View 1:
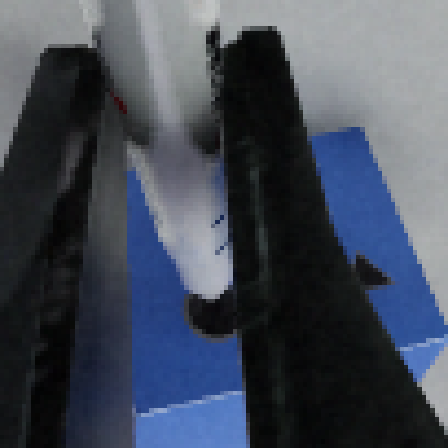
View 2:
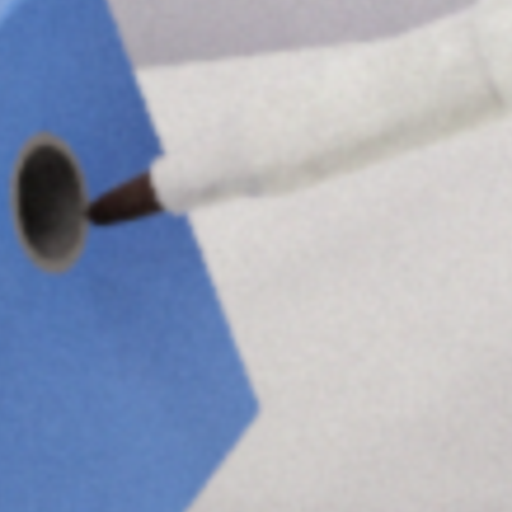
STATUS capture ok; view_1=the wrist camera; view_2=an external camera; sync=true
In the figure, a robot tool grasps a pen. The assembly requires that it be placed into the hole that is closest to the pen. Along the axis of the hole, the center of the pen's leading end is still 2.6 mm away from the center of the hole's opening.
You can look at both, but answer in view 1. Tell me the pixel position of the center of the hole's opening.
[215, 311]

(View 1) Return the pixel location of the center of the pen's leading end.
[212, 295]

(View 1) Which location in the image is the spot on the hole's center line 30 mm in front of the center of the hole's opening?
[239, 221]

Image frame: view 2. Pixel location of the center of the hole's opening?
[50, 203]

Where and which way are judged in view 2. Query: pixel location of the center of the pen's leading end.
[88, 217]

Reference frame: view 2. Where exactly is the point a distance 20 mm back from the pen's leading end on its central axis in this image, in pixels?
[316, 130]

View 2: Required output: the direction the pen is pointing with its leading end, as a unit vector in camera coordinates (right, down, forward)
[-0.88, 0.33, 0.33]

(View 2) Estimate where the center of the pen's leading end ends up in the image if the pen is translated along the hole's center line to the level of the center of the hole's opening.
[59, 219]

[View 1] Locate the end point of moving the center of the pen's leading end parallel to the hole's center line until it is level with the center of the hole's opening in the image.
[210, 302]

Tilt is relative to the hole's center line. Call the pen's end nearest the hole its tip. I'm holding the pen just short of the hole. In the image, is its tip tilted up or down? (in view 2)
Down

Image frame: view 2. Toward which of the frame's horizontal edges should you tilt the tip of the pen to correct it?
Toward the top edge

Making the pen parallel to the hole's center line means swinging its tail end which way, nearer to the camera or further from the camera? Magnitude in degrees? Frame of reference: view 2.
7° nearer
